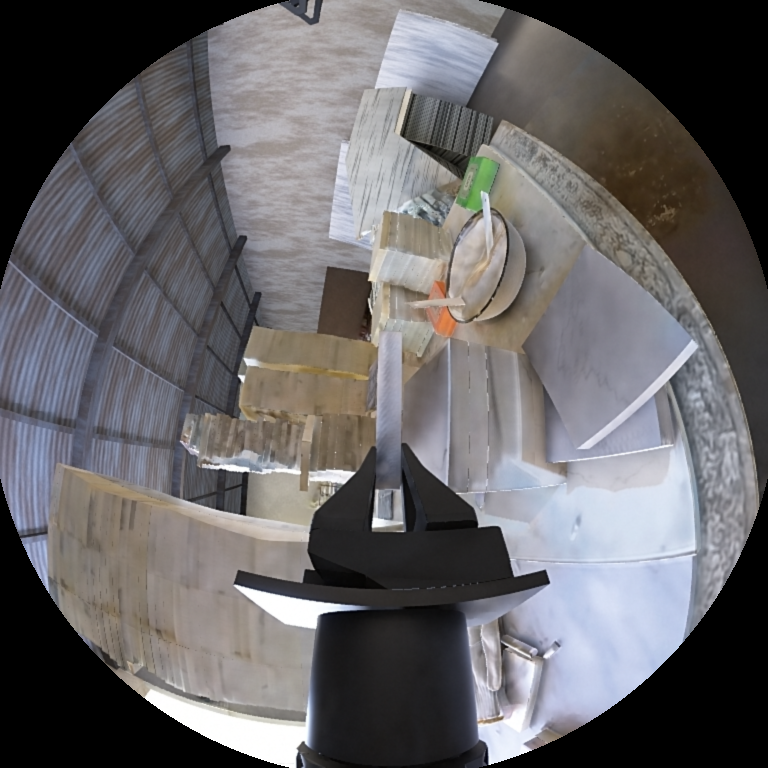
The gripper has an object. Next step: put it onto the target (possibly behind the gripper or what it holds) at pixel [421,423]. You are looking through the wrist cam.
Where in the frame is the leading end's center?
x=396, y=415
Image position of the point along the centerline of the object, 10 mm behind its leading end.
x=383, y=415
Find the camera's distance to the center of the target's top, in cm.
21.9 cm
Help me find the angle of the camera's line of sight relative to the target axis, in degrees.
70°
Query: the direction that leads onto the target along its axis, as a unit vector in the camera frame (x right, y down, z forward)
[0.97, 0.12, 0.20]
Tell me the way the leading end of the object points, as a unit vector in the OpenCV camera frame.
[1.00, 0.03, 0.02]
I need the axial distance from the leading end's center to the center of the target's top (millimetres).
21.4 mm
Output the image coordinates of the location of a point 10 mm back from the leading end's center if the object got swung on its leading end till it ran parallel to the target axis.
x=383, y=414
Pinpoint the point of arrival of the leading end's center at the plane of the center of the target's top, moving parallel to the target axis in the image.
x=421, y=418
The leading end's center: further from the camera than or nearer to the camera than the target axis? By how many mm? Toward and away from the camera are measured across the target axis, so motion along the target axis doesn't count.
Can't tell exactly from this view: probably between 3.0 mm nearer and 8.0 mm further. A closer look or another angle would help.
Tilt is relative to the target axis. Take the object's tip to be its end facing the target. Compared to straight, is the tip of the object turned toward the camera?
Yes
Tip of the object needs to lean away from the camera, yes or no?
Yes
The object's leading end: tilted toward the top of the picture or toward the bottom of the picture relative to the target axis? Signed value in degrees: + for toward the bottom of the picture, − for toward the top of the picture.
-4
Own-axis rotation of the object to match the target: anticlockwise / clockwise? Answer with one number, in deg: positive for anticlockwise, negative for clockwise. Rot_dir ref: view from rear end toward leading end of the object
3
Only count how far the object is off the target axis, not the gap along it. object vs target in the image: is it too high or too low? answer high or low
high
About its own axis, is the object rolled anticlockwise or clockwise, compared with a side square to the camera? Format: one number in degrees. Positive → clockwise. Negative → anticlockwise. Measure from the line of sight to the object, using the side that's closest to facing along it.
-7
